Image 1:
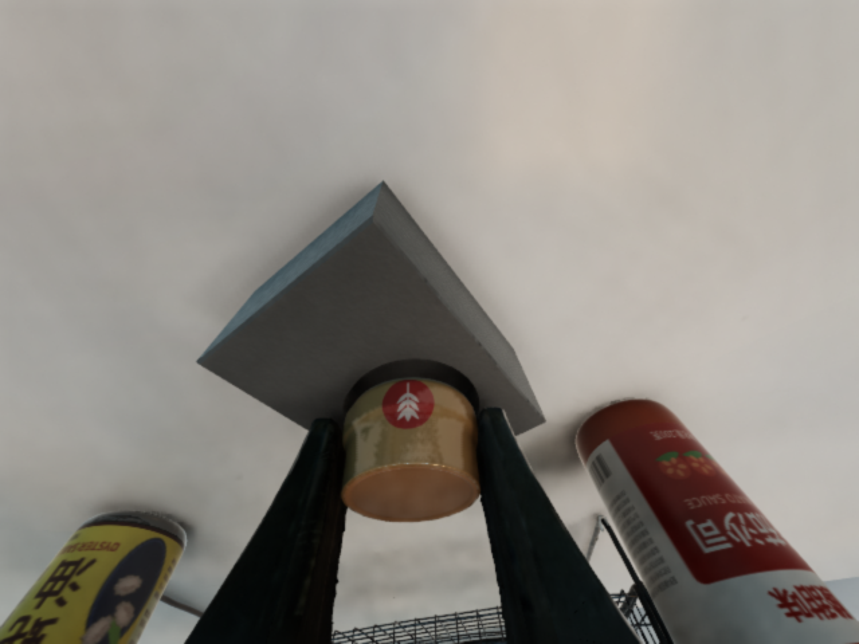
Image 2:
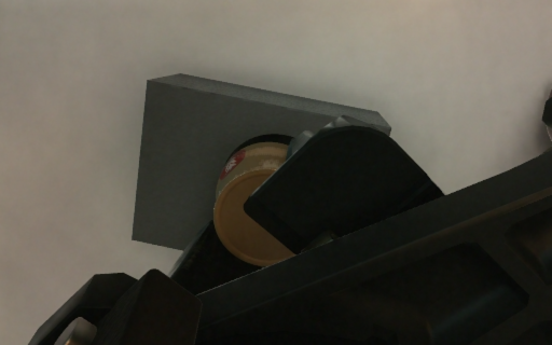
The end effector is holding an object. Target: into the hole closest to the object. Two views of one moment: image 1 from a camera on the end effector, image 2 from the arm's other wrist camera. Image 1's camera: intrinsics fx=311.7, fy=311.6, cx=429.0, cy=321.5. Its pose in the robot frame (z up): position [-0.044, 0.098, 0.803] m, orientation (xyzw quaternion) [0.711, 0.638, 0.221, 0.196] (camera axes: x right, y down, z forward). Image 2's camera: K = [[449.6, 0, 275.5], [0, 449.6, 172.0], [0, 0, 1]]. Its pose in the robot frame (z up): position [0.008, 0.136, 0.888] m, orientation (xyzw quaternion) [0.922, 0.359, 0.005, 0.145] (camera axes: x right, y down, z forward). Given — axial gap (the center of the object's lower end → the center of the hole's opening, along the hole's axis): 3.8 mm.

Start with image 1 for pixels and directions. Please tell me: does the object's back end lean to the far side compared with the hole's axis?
Yes
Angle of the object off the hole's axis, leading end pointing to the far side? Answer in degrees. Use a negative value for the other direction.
-5
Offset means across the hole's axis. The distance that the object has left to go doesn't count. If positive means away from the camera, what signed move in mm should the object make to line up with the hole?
+1.6 mm
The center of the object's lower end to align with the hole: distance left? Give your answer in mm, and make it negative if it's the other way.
-0.3
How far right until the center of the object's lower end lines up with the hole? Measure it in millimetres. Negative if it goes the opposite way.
0.3
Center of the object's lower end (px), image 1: (411, 417)
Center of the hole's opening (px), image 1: (412, 411)
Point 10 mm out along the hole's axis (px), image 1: (413, 440)
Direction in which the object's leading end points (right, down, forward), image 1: [-0.05, -0.63, 0.77]
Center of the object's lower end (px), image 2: (271, 192)
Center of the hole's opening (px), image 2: (276, 191)
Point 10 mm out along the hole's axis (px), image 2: (273, 201)
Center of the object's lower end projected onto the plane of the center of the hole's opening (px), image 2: (272, 188)
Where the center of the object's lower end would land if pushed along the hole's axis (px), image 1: (411, 407)
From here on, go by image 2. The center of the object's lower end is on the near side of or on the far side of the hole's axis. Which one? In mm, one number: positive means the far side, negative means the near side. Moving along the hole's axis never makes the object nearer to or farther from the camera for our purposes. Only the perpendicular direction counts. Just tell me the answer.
-0.6
